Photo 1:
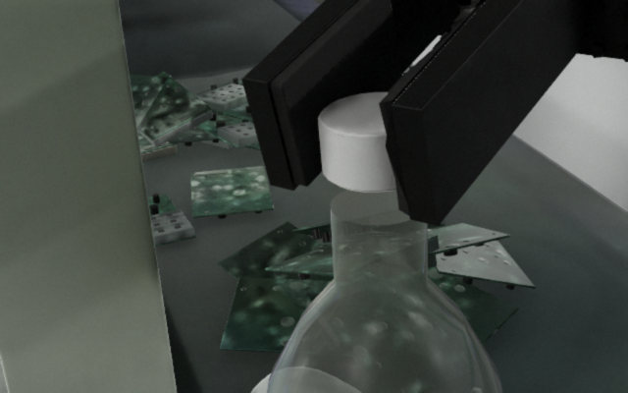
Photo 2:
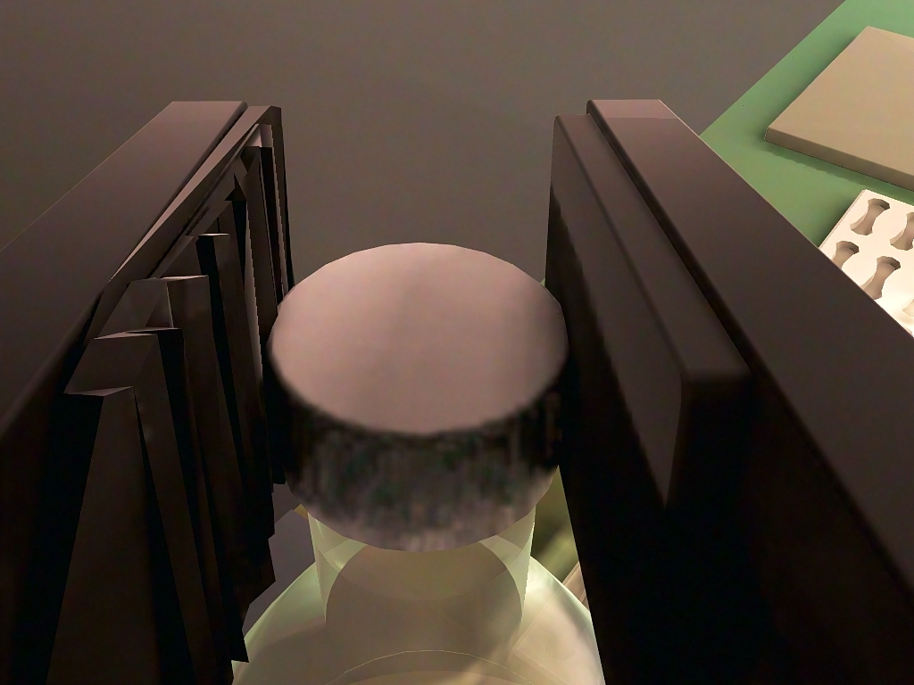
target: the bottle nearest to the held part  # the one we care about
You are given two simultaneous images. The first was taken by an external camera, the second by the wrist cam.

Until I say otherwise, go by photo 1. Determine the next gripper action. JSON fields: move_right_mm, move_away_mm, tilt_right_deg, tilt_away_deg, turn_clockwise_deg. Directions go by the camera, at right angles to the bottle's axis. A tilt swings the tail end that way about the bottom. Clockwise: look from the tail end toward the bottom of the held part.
{"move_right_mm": -0.1, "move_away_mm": -0.1, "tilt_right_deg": 2, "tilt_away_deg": 2, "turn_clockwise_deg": 0}
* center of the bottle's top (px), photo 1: (378,203)
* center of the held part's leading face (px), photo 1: (378,169)
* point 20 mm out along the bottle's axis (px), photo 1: (376,120)
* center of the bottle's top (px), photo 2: (422,499)
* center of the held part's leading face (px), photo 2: (420,443)
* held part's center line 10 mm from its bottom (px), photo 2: (420,361)
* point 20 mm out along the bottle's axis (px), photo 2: (419,349)
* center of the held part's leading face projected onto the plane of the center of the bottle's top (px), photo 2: (421,500)
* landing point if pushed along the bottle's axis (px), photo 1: (379,203)
